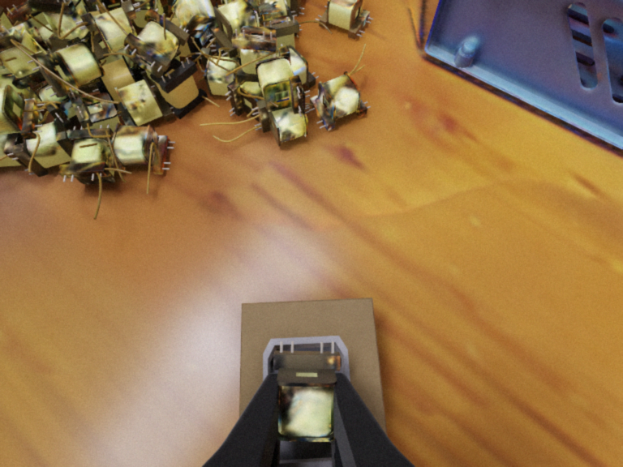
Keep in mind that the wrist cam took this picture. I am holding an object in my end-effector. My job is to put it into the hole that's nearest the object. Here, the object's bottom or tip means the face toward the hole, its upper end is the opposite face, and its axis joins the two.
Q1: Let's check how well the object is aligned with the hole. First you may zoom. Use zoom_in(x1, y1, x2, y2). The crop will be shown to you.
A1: zoom_in(210, 197, 480, 467)
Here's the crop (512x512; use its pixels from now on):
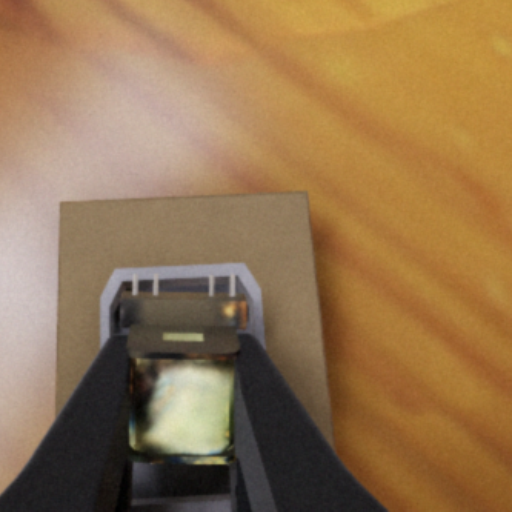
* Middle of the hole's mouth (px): (184, 384)
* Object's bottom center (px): (182, 364)
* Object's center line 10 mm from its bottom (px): (182, 393)
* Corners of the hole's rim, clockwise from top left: (109, 281), (250, 274), (267, 498), (110, 506)
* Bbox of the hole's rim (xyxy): [109, 274, 267, 506]
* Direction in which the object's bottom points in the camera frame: [-0.01, 0.01, 1.00]
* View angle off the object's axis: 20°
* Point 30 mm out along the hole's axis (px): (183, 376)
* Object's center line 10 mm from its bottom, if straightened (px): (181, 359)
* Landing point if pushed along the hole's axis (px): (182, 367)

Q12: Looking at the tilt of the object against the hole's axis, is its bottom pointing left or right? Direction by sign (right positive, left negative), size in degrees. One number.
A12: 0

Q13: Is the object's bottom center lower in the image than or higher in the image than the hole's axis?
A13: Higher

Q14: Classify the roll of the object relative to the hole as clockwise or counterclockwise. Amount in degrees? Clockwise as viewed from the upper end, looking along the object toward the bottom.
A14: Clockwise, 4°

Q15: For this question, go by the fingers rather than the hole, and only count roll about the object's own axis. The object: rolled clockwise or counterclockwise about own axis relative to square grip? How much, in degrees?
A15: Clockwise, 1°

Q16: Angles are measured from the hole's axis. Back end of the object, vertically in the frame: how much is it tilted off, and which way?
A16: 23°, down

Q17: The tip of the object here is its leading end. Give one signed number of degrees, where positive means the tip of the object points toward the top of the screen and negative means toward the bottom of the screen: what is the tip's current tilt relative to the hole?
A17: 23
